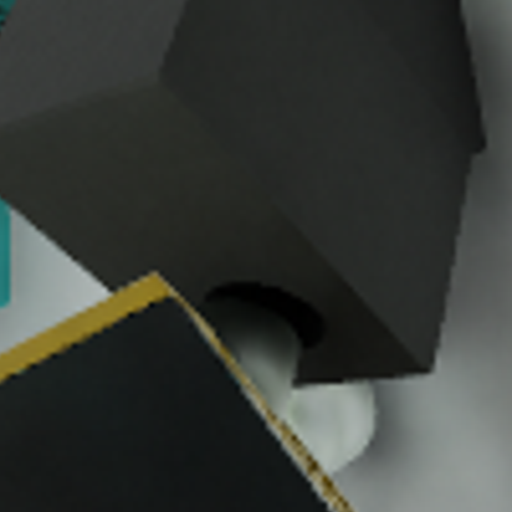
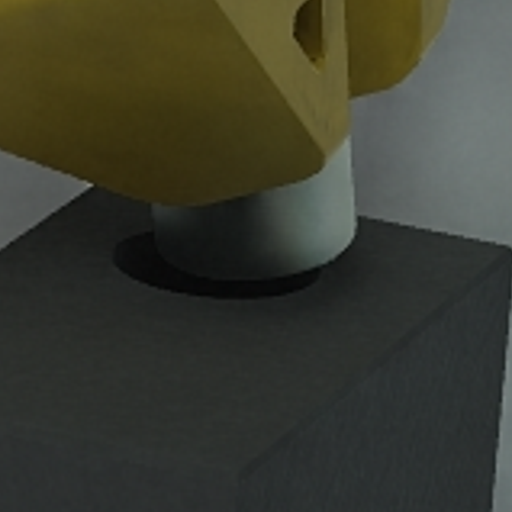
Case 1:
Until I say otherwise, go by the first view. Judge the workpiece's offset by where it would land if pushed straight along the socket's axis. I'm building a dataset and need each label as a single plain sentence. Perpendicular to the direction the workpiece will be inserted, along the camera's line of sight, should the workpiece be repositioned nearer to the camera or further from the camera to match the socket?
It should be repositioned nearer to the camera.
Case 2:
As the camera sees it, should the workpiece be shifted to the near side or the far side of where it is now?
the near side
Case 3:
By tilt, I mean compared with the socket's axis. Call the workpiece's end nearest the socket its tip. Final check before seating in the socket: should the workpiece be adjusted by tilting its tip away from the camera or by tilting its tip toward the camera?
It should be adjusted by tilting its tip 10° toward the camera.
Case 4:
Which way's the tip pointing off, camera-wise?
Away from the camera.
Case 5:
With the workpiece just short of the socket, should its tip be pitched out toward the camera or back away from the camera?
Out toward the camera
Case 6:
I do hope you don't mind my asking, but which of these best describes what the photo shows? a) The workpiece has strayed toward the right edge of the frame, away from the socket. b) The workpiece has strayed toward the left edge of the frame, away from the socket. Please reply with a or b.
b
